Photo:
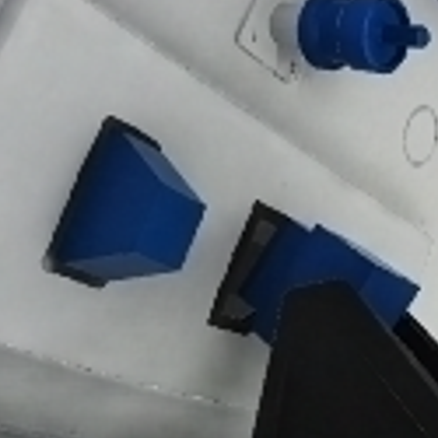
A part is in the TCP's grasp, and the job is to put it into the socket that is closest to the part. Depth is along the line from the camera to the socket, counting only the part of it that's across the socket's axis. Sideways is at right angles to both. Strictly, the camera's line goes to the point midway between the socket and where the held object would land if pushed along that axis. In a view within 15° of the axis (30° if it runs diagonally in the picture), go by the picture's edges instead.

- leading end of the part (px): [275, 261]
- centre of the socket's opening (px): [258, 273]
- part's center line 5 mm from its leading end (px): [290, 273]
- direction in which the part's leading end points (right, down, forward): [-0.61, -0.30, 0.73]
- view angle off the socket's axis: 47°
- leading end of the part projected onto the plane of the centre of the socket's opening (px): [265, 257]
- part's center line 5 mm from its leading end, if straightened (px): [296, 268]

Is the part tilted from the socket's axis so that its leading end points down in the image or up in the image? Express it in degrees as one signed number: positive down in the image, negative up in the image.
-14

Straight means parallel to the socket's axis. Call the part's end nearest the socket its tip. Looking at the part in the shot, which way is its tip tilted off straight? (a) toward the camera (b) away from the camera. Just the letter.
b

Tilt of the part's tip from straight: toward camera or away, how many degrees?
Away, 7°
